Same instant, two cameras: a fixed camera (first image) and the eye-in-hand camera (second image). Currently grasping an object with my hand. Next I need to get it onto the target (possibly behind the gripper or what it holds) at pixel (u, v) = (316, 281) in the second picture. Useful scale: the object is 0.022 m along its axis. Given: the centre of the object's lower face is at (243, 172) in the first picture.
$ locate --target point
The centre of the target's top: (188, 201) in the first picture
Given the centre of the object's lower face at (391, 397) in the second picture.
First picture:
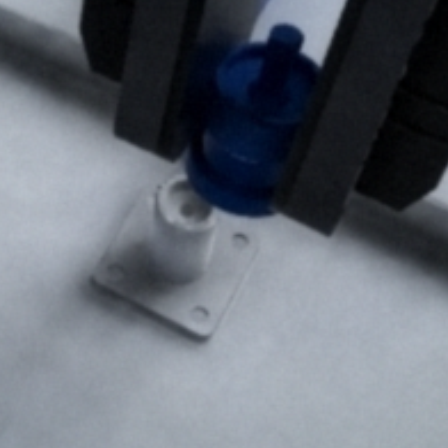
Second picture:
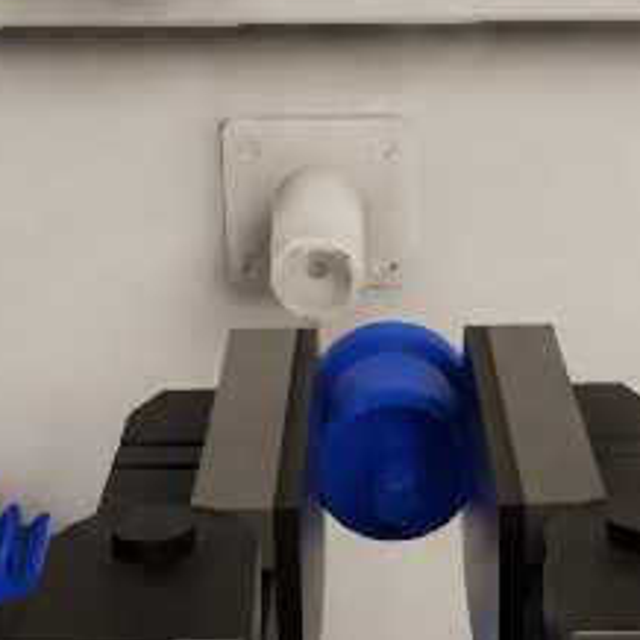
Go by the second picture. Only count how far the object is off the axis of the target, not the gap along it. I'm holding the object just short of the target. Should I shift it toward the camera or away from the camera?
I should shift it toward the camera.

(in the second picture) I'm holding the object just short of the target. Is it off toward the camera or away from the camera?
It's off away from the camera.

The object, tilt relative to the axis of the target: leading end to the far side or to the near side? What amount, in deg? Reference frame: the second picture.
Far side, 10°

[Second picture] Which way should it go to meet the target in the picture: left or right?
Left

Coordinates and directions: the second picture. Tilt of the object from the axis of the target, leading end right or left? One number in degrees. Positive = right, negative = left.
1
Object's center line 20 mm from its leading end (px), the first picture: (284, 45)
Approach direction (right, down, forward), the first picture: [0.02, 0.53, 0.84]
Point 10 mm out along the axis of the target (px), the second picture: (315, 338)
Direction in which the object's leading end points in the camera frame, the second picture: [-0.04, -0.33, 0.94]
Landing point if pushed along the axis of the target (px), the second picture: (387, 303)
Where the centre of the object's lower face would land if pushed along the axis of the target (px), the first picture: (226, 238)
